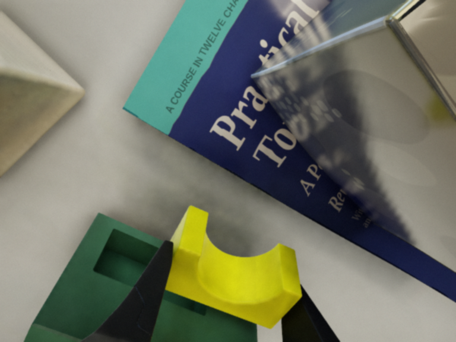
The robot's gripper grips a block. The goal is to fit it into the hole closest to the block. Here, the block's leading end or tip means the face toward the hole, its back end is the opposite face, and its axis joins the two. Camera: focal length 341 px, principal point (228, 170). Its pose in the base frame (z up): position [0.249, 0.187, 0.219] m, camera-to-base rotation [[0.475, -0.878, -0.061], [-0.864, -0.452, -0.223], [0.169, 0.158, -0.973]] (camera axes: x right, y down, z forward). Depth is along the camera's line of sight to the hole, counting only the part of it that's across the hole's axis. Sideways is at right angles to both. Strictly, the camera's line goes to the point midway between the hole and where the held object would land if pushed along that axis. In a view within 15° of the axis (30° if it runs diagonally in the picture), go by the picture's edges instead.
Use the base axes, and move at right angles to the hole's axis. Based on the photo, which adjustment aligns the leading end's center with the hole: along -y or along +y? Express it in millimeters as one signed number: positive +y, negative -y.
27
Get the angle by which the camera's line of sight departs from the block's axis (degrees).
45
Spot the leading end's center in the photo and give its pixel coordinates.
(217, 284)
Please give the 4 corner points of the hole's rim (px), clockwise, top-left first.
(113, 228), (210, 270), (205, 316), (92, 270)
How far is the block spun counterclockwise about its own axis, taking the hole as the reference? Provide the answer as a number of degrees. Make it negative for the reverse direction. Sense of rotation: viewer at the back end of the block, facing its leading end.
-1
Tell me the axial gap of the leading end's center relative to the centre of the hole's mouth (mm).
20
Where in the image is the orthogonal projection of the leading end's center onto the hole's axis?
(173, 247)
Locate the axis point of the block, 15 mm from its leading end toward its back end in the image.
(231, 265)
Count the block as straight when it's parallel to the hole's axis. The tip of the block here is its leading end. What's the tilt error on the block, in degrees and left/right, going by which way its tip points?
3° right
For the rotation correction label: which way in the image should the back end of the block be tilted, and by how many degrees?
Right, 3°
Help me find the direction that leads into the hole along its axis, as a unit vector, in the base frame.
[-0.91, 0.00, -0.40]
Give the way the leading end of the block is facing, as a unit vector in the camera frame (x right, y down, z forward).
[-0.44, 0.76, 0.48]
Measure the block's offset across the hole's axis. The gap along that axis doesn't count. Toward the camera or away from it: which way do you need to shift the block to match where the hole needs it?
Away
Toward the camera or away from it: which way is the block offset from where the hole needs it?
Toward
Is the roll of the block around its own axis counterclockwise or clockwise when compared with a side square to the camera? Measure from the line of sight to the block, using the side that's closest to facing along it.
counterclockwise
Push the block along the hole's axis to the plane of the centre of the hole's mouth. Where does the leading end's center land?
(199, 306)
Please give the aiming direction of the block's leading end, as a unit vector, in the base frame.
[-0.91, -0.07, -0.42]
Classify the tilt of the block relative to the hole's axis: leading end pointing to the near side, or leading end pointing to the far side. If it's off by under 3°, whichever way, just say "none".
none
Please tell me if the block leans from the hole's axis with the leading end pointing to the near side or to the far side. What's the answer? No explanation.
far side
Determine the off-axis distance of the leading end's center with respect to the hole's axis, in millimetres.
29
